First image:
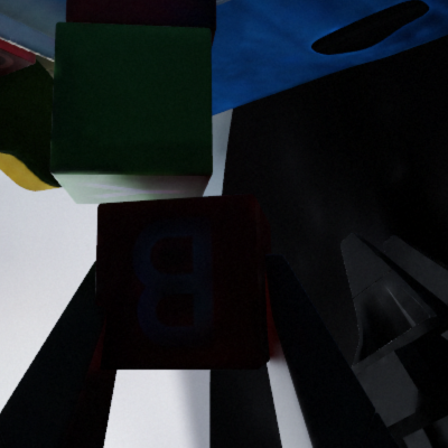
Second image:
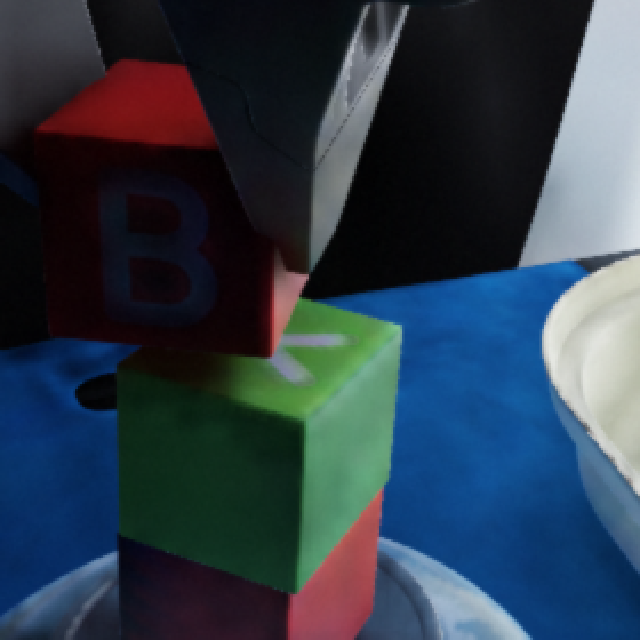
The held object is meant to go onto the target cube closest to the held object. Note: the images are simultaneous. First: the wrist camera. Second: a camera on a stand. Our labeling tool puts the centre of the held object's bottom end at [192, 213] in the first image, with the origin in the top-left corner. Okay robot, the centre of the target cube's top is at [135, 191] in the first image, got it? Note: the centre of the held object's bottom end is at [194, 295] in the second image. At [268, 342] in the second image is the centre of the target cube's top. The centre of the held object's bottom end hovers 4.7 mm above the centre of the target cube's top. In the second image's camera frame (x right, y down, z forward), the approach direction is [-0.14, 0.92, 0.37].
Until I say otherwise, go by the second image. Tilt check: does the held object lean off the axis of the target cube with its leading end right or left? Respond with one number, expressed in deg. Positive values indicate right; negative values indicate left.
1
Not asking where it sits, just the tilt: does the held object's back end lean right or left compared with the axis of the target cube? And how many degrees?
1° left
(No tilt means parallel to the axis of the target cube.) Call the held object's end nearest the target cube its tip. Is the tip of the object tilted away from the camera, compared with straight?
Yes
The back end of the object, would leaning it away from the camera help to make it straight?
Yes
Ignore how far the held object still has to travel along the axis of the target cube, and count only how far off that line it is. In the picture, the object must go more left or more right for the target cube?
More right
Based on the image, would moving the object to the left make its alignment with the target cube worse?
Yes
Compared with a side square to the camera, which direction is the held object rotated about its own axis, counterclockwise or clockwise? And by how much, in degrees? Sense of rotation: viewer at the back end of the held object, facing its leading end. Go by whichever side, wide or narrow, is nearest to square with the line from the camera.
17° clockwise
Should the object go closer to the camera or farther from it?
Closer
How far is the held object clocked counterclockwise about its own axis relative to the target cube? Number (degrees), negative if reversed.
17
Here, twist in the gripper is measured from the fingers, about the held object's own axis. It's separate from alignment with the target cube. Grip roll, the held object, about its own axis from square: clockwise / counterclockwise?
Counterclockwise
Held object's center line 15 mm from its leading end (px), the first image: [193, 287]
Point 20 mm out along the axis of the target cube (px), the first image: [134, 289]
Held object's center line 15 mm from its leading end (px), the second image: [192, 201]
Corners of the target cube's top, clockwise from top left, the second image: [112, 363], [236, 277], [405, 324], [308, 421]
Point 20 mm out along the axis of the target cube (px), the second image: [273, 216]
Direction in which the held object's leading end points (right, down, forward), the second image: [-0.13, 0.90, 0.41]
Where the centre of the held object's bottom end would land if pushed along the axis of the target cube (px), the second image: [194, 324]
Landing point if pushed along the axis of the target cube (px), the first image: [192, 191]
